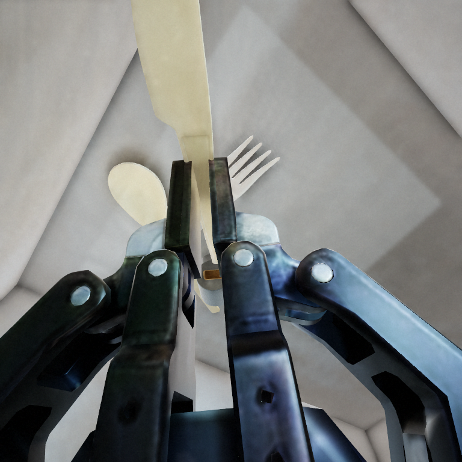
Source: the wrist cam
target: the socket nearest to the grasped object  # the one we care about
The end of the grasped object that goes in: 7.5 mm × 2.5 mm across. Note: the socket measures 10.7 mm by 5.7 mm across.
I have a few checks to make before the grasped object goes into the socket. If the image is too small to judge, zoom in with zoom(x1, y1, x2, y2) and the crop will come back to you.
zoom(180, 220, 280, 320)
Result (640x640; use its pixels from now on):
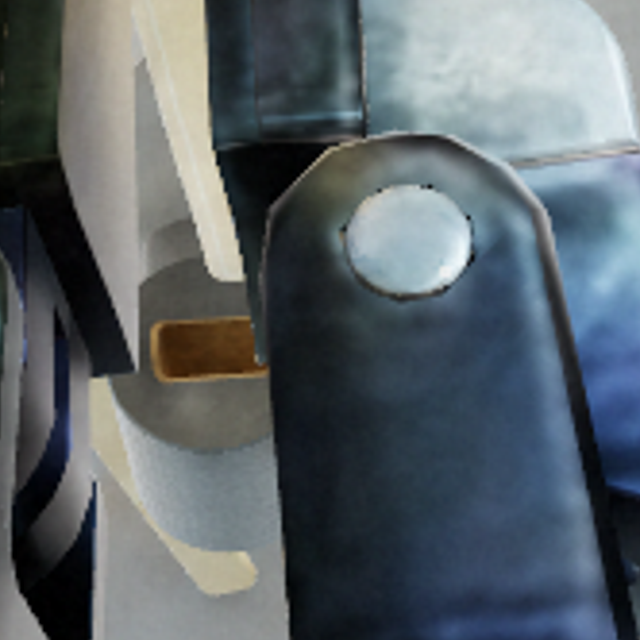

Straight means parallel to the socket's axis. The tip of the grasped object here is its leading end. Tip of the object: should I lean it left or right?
Left.

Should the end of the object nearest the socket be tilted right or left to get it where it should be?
left

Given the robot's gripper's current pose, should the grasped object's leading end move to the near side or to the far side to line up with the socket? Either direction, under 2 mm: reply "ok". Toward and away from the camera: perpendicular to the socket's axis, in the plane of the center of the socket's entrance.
ok

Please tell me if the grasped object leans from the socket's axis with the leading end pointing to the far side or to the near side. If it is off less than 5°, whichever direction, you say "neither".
neither

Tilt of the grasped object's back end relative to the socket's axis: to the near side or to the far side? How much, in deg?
0°

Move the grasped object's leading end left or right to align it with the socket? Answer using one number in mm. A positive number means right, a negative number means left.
-4.1

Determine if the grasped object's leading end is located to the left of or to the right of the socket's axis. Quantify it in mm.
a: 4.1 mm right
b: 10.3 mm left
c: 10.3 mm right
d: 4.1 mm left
a

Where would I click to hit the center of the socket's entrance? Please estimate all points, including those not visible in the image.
(213, 348)

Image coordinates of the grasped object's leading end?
(247, 269)

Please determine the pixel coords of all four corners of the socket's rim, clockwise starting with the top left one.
(157, 325), (267, 317), (270, 371), (158, 379)

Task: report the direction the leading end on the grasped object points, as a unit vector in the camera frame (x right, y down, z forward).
[0.05, 0.57, 0.82]

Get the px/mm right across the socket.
10.4

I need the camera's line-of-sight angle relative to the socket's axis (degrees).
27
